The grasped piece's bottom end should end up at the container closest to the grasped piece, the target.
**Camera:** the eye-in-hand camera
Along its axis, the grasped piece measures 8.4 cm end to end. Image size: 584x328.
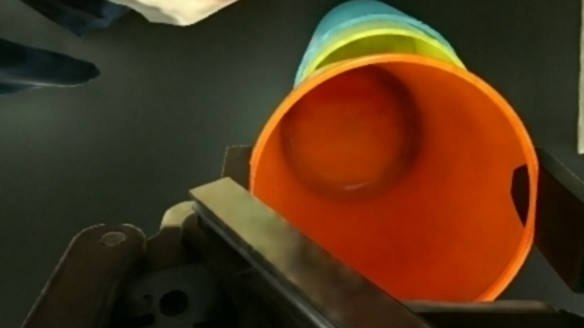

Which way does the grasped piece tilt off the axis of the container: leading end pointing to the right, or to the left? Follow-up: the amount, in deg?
left, 6 degrees
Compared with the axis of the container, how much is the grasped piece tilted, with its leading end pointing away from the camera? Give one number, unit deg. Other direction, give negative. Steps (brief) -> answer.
If it were straight, the grasped piece would be seen about 26° from end-on
It's seen about 15° from end-on
Its back end leans 26 - 15 = 11° nearer to the camera, so its leading end points further from the camera
Answer: 11
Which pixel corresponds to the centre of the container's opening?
(384, 117)
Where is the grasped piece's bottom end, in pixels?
(349, 129)
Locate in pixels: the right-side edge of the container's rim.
(472, 96)
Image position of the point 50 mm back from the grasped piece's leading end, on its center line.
(370, 164)
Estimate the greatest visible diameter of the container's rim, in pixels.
177 px
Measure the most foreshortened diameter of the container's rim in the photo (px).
158 px
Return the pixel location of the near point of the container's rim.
(363, 36)
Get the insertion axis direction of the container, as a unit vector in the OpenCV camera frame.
[0.05, -0.33, 0.94]
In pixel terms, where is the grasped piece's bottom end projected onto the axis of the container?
(387, 128)
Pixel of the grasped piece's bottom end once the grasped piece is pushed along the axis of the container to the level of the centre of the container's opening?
(347, 118)
